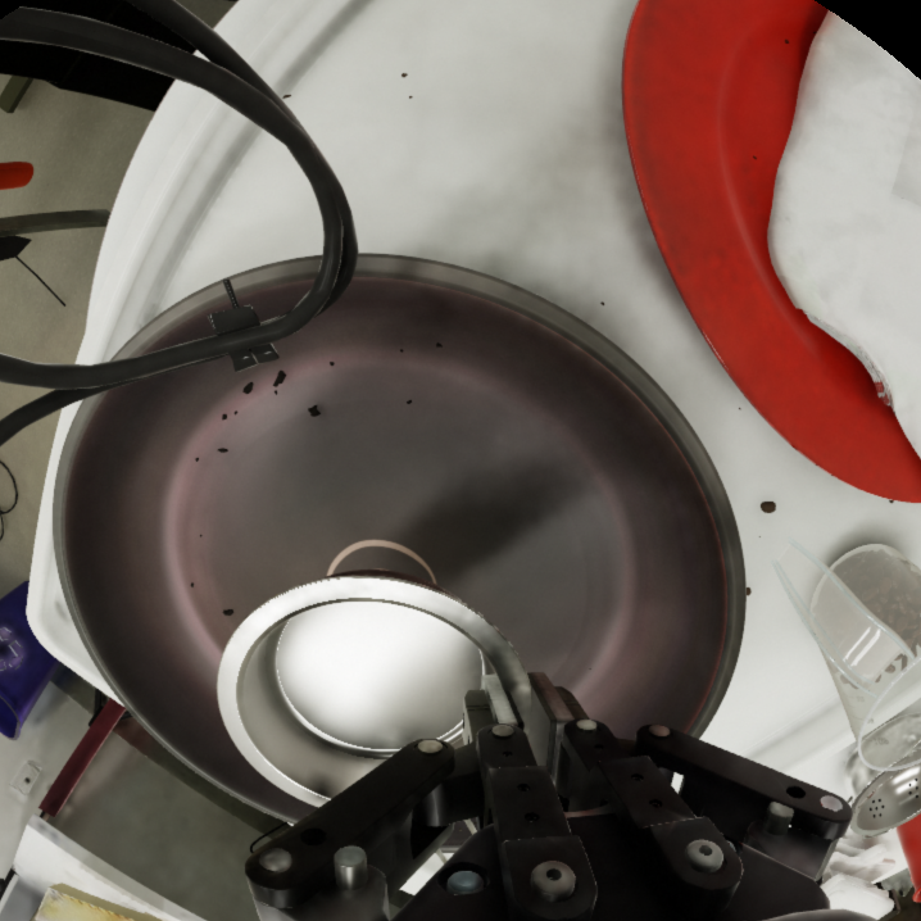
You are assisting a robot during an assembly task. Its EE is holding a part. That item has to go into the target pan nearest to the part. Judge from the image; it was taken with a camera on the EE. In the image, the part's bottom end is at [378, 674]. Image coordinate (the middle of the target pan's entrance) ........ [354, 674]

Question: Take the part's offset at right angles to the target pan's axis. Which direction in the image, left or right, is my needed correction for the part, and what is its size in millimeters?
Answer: Left, 8.5 mm
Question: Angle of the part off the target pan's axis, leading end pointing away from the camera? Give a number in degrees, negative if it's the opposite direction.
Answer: 8.8
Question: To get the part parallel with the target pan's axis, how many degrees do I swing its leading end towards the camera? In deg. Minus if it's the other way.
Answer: 8.8
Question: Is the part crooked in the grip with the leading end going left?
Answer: No
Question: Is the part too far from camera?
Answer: No
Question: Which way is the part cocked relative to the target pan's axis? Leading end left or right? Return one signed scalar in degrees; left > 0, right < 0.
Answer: 5.2
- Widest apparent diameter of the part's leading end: 230 px
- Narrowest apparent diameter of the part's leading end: 184 px
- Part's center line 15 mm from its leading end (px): [374, 702]
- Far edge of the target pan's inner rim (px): [306, 826]
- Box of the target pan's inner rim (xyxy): [61, 274, 729, 849]
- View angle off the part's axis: 37.5 deg
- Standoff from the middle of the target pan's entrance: 19.6 mm
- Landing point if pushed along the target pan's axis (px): [389, 639]
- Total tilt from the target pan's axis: 10.2 deg
